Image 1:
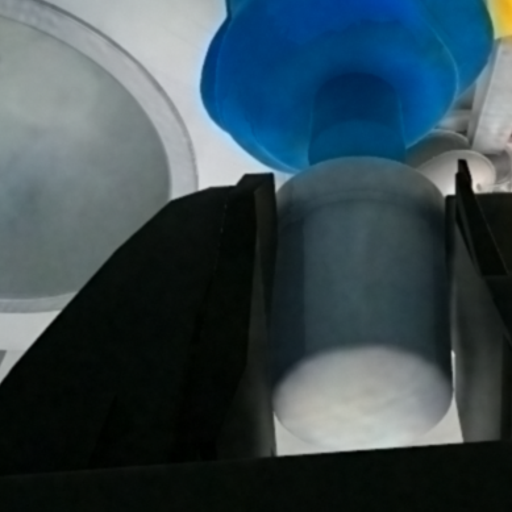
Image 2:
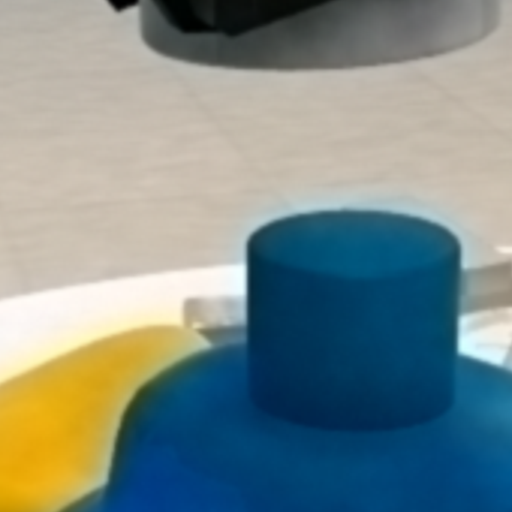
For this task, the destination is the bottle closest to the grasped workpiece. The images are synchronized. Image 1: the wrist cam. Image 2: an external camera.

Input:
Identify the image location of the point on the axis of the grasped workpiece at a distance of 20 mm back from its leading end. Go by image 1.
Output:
(361, 367)

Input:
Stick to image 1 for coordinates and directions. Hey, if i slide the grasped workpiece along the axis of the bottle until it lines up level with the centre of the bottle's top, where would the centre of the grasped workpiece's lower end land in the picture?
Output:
(355, 145)

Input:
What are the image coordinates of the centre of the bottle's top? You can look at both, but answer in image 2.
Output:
(352, 238)

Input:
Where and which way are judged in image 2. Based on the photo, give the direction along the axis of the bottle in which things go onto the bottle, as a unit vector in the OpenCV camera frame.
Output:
[0.09, 0.95, 0.31]

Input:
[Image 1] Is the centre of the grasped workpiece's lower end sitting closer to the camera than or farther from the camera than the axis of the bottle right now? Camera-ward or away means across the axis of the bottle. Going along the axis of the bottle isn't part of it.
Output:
Closer

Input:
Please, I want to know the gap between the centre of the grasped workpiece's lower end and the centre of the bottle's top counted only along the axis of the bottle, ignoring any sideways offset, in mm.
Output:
16.1 mm

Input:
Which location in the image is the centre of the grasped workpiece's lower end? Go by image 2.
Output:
(317, 31)

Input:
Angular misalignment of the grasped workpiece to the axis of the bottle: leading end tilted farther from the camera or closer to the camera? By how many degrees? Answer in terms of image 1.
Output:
Farther, 1 degree

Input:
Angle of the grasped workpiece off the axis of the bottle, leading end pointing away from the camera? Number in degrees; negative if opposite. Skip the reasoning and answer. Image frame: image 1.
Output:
+1

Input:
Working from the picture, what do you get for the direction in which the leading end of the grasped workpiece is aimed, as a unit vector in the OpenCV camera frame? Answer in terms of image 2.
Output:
[0.10, 0.95, 0.31]

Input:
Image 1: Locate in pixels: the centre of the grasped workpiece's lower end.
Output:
(357, 225)

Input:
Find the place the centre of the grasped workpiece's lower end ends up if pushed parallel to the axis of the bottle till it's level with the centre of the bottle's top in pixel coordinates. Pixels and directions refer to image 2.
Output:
(317, 243)

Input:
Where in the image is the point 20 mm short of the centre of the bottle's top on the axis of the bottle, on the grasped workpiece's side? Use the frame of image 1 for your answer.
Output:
(360, 263)

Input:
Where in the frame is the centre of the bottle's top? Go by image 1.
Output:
(357, 158)
